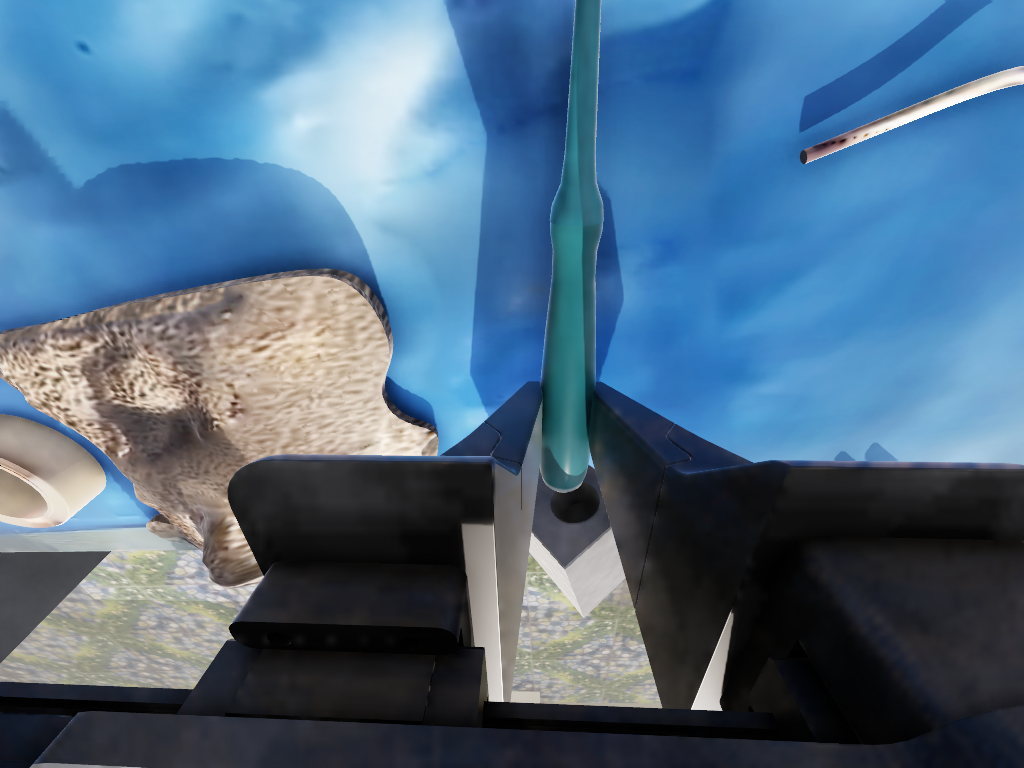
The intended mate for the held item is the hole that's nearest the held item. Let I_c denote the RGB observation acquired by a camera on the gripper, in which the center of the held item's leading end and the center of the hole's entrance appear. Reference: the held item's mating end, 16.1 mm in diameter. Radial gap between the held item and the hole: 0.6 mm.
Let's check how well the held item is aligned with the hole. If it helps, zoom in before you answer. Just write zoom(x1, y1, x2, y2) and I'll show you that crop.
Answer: zoom(380, 340, 630, 590)
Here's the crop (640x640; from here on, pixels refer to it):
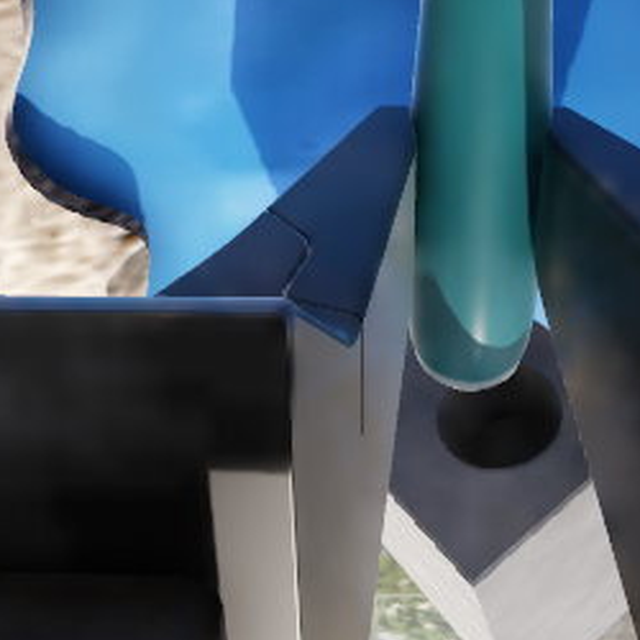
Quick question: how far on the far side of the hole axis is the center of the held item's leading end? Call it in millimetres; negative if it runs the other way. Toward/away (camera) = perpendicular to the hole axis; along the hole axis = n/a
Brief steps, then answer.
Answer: Leading end at (467, 357), hole at (498, 413)
Gap along the axis ≈ 12.5 mm
Pushed straight in, it lands at (486, 417)
Its miss has a component of 0.6 px toward the camera
Scale that way ≈ 6.03 px/mm
Offset = 0.6 / 6.03 = 0.1 mm
=> -0.1
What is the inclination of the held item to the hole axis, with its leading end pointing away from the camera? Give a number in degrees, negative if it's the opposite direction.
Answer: 3
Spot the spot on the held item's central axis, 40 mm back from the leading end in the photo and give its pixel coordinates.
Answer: (480, 105)
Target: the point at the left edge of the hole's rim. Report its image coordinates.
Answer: (437, 431)
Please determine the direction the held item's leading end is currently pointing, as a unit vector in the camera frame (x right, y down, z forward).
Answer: [0.04, 0.82, 0.57]
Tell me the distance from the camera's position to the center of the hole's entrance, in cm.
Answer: 13.8 cm
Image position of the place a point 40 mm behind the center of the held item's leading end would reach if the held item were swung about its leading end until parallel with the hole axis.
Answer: (388, 113)
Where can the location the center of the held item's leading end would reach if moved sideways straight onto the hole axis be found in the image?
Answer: (479, 353)
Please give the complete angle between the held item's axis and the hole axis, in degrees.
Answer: 14°
